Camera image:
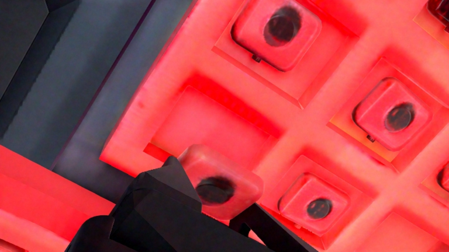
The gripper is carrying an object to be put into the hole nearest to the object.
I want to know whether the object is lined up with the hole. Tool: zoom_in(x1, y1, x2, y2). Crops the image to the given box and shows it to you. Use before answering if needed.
zoom_in(60, 0, 310, 250)
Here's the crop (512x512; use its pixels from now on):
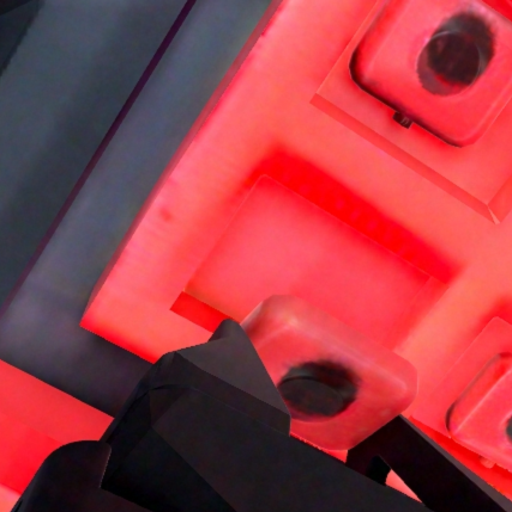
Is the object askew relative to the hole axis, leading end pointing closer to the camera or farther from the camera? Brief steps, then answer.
Leading end at (314, 364)
10 mm back along its center line: (307, 398)
If it were straight, that would be at (316, 388)
The difference has a component of 10.6 px farther from the camera
At about 3.79 px/mm, that's 10.6 / 3.79 = 2.8 mm
Its rear end leans asin(2.8 / 10) = 16° that way, so its leading end points closer to the camera
Final answer: Closer
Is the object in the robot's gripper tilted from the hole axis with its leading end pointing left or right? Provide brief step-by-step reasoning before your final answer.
Leading end at (314, 364)
10 mm back along its center line: (307, 398)
If it were straight, that would be at (316, 388)
The difference has a component of 10.2 px left
At about 4.54 px/mm, that's 10.2 / 4.54 = 2.2 mm
Its rear end leans asin(2.2 / 10) = 13° that way, so its leading end points right
Final answer: Right
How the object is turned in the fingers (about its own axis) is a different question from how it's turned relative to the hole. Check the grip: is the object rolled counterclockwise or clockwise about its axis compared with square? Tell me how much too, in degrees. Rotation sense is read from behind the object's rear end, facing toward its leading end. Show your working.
Across its leading end, its midline runs from (238, 321) to (385, 404)
Square in the fingers, that would run from (237, 322) to (386, 403)
So it's rolled about 1° clockwise
Final answer: Clockwise, 1°
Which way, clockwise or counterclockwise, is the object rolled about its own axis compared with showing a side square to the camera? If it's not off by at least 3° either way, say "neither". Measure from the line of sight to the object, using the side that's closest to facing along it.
Clockwise
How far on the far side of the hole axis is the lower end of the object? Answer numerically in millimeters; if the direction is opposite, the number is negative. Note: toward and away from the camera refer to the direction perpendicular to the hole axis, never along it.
-3.1
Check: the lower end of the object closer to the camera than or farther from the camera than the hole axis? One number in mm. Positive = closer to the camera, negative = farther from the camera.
3.1
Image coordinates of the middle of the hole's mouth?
(310, 298)
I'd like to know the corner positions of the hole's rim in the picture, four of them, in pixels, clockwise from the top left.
(262, 171), (450, 286), (351, 408), (168, 309)
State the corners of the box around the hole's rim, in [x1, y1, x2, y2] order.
[168, 171, 450, 408]
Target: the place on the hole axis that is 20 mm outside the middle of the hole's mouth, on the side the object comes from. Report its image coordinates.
(313, 334)
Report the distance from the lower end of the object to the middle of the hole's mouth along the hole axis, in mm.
39.3 mm
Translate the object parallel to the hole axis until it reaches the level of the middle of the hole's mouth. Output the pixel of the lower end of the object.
(308, 288)
